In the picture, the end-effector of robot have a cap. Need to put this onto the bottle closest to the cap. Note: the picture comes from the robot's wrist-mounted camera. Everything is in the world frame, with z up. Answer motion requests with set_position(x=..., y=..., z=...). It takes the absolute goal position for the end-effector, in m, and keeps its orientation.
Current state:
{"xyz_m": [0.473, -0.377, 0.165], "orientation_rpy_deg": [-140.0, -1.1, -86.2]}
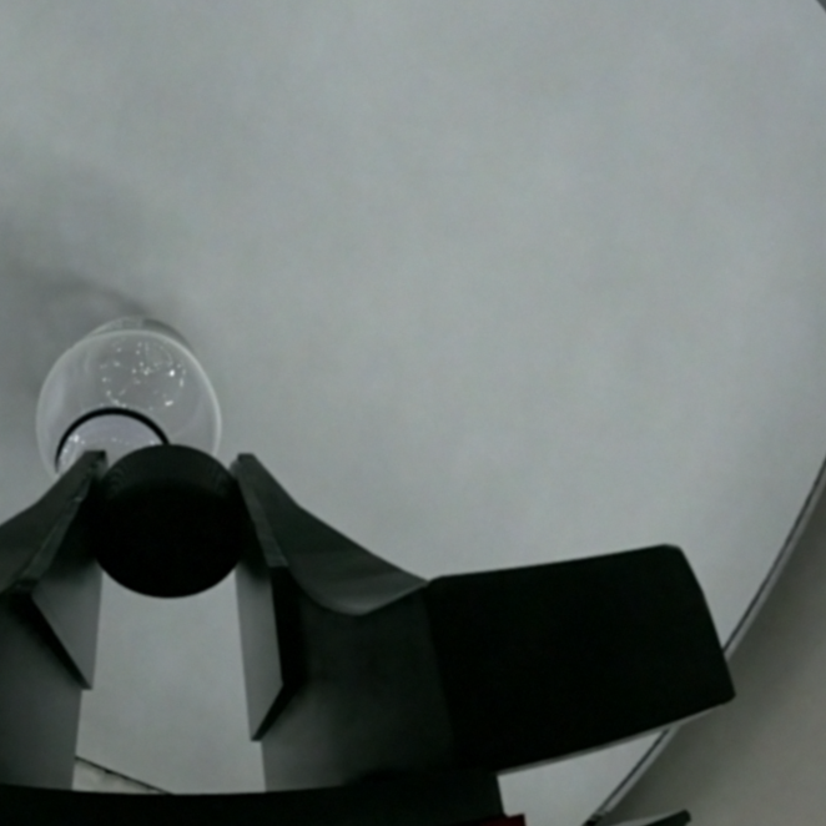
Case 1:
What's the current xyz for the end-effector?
[0.473, -0.377, 0.165]

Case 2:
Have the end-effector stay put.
set_position(x=0.473, y=-0.377, z=0.165)
